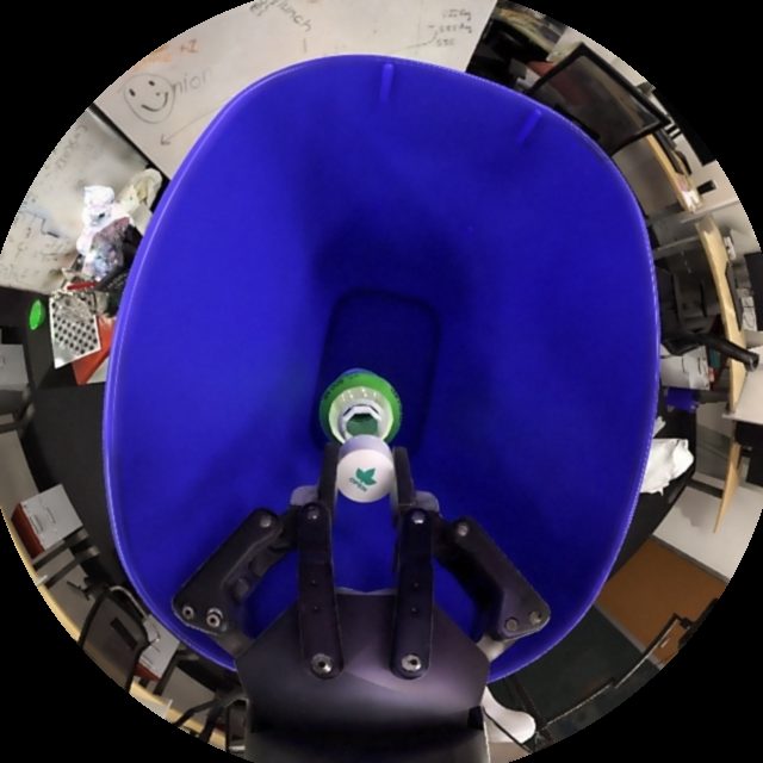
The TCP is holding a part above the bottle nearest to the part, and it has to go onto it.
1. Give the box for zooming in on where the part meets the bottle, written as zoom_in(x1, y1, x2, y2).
zoom_in(280, 350, 430, 500)
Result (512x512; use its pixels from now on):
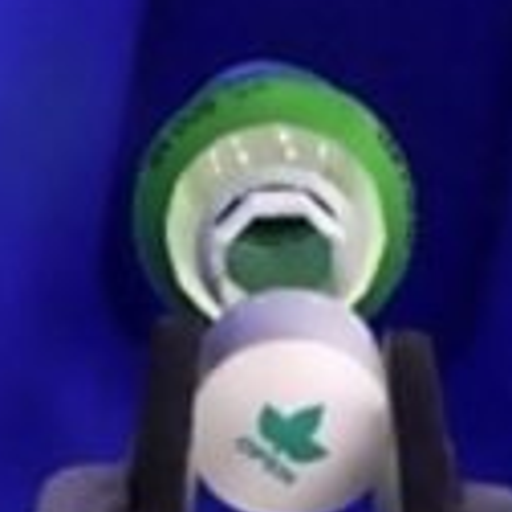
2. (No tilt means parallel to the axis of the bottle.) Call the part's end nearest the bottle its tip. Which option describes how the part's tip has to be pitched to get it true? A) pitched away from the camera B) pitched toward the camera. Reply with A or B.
A
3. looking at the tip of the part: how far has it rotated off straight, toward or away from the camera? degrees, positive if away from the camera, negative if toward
-5°
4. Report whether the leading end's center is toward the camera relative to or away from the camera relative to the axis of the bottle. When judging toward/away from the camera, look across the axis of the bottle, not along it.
away
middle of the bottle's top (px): (280, 273)
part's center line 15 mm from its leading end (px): (289, 417)
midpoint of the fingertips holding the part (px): (290, 362)
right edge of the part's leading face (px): (380, 366)
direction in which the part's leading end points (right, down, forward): [-0.07, -0.15, 0.99]
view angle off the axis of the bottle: 13°
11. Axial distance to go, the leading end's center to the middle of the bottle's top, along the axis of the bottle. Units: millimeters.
Can't tell exactly from nearly end-on: probably 2 to 19 mm. A look from the side would help.
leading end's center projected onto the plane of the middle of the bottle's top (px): (285, 348)
